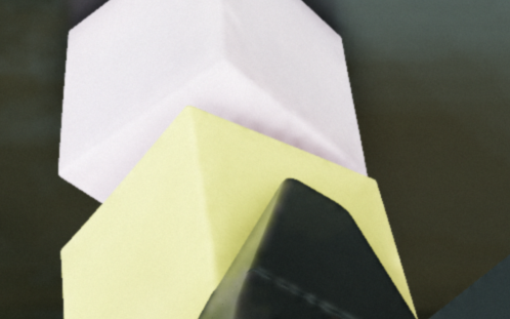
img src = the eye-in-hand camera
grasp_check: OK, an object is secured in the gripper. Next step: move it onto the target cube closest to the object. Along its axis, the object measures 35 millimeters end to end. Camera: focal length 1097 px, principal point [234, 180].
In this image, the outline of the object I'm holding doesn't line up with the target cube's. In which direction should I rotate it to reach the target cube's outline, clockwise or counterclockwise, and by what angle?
Clockwise, 13°.
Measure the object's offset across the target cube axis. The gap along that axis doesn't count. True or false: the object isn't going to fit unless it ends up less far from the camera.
False
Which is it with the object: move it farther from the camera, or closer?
Move it farther from the camera, 2.0 mm.
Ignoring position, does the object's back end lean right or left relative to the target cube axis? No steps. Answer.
right
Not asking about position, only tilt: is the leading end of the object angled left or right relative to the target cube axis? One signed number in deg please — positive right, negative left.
-5
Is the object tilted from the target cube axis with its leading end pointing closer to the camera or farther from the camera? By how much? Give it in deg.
0°
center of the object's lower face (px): [216, 213]
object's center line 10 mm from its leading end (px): [225, 266]
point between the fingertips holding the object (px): [242, 256]
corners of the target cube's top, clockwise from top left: [54, 176], [224, 58], [371, 180], [207, 275]
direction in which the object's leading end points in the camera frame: [-0.14, -0.74, 0.66]
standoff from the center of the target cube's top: 8.8 mm
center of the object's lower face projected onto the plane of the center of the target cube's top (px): [214, 169]
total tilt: 5°
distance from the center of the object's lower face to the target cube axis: 2.0 mm
